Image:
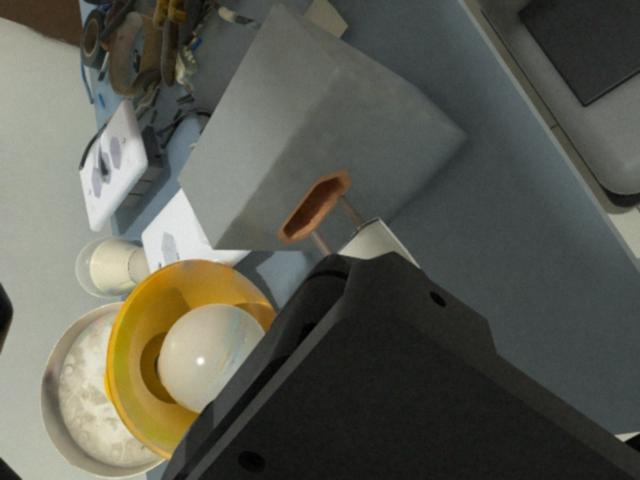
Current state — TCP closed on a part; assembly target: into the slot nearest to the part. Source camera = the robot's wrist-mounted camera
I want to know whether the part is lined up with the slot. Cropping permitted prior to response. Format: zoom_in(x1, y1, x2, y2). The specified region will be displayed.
zoom_in(240, 120, 410, 290)
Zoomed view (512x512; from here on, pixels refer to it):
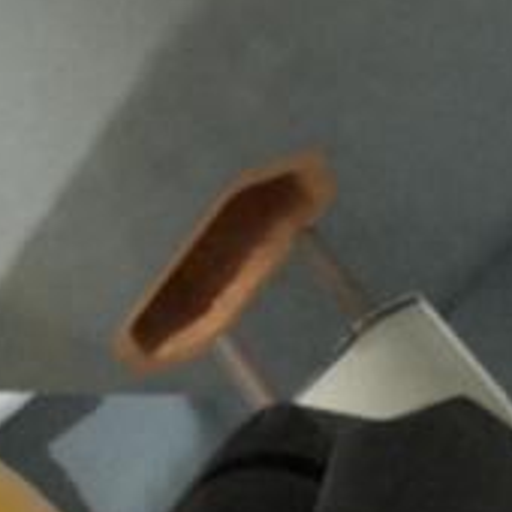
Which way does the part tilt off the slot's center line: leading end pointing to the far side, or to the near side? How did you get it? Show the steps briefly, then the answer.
Leading end at (257, 284)
20 mm back along its center line: (339, 390)
If it were straight, that would be at (333, 392)
The difference has a component of 1.9 px to the far side
At about 3.09 px/mm, that's 1.9 / 3.09 = 0.6 mm
Its rear end leans asin(0.6 / 20) = 2° that way, so its leading end points to the near side
Final answer: near side
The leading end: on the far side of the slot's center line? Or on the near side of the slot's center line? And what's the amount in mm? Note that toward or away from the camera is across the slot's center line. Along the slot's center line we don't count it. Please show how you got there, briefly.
Leading end at (257, 284), slot at (222, 269)
Gap along the axis ≈ 8.6 mm
Pushed straight in, it lands at (227, 241)
Its miss has a component of 20.1 px to the near side
Scale that way ≈ 3.68 px/mm
Offset = 20.1 / 3.68 = 5.5 mm
Final answer: 5.5 mm to the near side
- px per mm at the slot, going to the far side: 3.6
